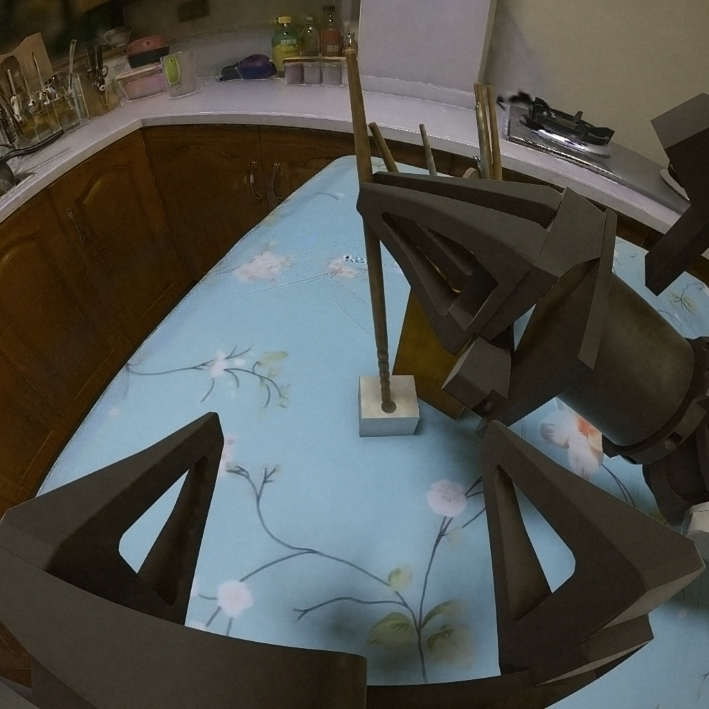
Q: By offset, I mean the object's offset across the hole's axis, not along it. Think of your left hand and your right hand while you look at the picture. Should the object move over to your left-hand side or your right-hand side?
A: It should move over to the right-hand side.
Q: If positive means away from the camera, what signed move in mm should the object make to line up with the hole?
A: -5.3 mm
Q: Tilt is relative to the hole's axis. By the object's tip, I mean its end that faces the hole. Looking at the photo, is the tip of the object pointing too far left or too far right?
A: It's pointing too far right.
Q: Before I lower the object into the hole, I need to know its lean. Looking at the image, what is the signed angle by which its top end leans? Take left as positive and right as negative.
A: 8°
